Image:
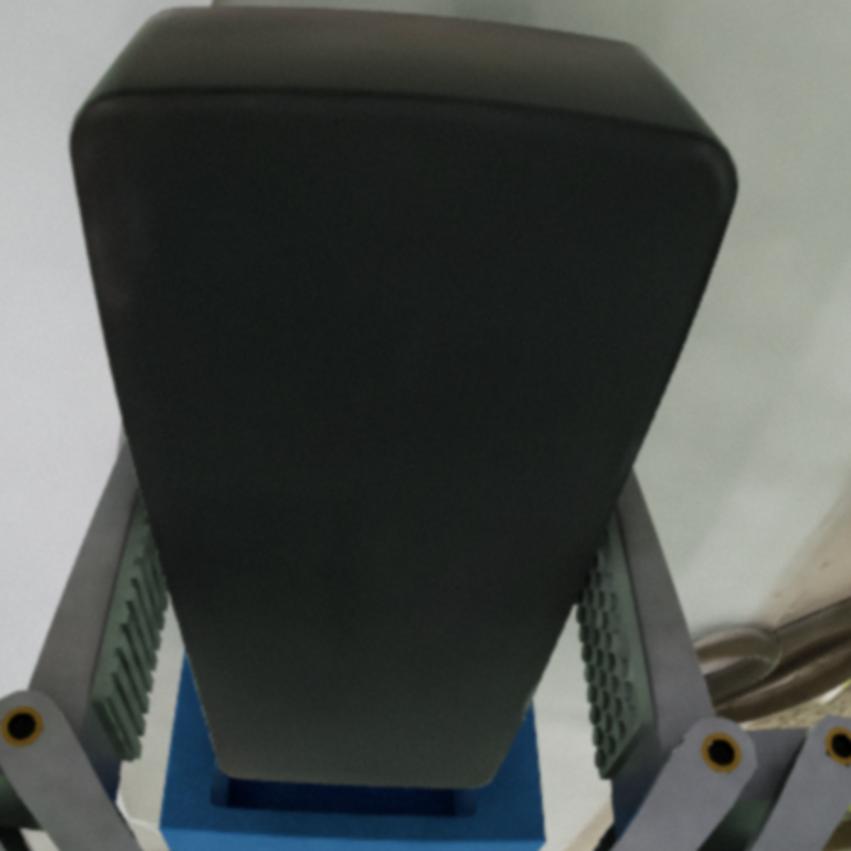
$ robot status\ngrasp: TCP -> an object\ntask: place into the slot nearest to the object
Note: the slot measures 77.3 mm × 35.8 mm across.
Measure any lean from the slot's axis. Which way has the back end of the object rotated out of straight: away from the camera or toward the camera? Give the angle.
Toward the camera, 2°
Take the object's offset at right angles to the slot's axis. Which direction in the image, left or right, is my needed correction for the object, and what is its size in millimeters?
Left, 3 mm
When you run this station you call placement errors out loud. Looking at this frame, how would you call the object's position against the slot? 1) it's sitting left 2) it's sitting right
2
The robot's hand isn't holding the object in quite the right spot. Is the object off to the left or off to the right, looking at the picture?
It's off to the right.
